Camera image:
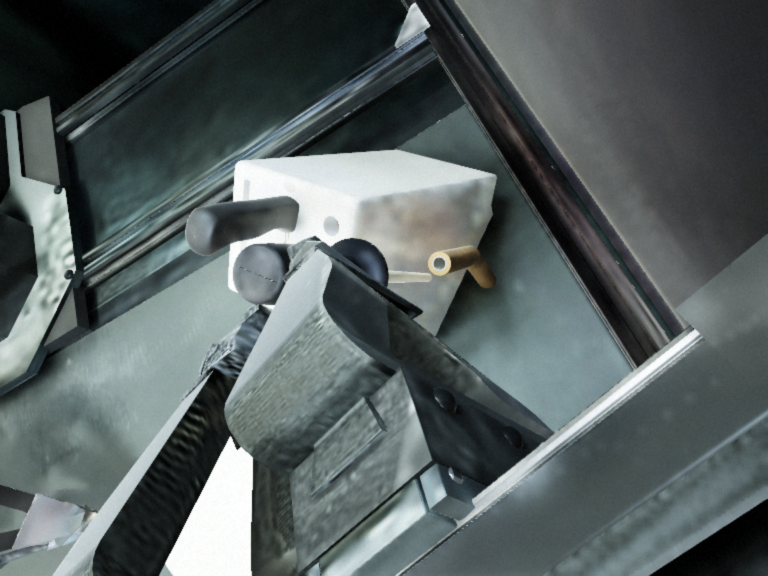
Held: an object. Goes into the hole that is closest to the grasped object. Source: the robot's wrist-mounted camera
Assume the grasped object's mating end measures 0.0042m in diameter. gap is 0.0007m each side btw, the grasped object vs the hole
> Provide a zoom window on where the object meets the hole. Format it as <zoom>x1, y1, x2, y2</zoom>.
<zoom>380, 230, 480, 330</zoom>
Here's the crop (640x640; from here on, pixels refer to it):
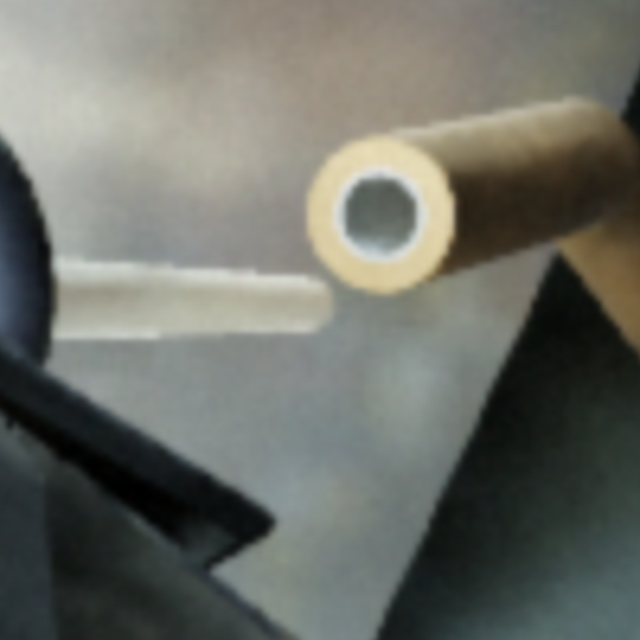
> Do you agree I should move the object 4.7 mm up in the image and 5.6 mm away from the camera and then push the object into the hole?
Not yet. That move goes the wrong way. Swing the object's back end 6° down in the image and 3° away from the camera, pivoting on its leading end. Shift the object 4.7 mm up in the image and 5.6 mm towards the camera. Then slide it straight in.
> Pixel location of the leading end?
(313, 304)
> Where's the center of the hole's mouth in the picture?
(380, 215)
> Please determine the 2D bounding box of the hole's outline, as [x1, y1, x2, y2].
[341, 174, 419, 255]
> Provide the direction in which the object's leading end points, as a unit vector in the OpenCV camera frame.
[0.38, -0.01, 0.93]
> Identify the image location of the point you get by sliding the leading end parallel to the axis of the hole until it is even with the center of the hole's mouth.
(324, 301)
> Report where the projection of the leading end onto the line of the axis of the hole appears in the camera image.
(368, 218)
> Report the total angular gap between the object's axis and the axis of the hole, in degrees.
6°
